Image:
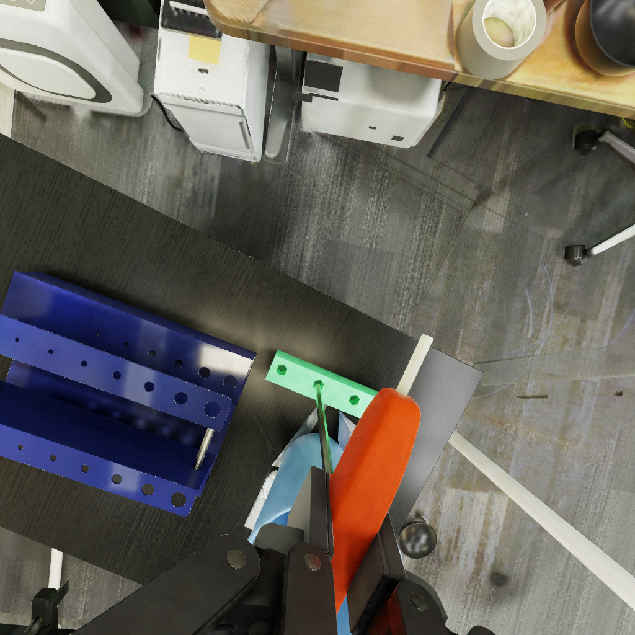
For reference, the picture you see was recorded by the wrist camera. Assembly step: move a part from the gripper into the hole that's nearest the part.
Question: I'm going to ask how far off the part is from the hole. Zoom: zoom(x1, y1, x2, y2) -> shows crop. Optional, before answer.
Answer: zoom(290, 320, 390, 420)
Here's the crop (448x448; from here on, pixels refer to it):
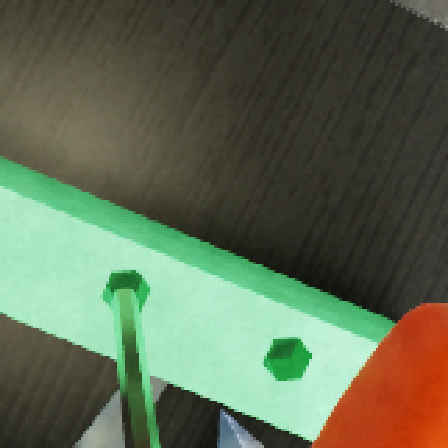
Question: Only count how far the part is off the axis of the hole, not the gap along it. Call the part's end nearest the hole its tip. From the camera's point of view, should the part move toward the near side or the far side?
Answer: Toward the far side.
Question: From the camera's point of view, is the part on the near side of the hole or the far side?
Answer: The near side.
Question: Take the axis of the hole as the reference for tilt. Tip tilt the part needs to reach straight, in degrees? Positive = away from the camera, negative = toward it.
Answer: -2°
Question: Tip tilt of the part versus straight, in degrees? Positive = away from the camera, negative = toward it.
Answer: +2°
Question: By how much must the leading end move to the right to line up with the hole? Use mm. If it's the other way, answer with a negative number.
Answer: 0.5
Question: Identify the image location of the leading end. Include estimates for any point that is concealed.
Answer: (124, 298)
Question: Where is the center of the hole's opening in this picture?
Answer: (126, 292)
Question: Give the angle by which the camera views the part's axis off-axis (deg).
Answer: 15
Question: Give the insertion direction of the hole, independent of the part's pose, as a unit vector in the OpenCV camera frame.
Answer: [-0.05, -0.09, 0.99]
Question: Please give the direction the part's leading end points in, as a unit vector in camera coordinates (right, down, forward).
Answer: [-0.05, -0.06, 1.00]
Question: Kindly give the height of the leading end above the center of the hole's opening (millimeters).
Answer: 15.1
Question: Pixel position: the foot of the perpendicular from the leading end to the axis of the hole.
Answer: (130, 317)
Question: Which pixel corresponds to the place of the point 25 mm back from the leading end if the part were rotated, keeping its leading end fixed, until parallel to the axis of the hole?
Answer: (132, 344)
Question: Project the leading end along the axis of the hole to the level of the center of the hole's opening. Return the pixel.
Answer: (120, 275)
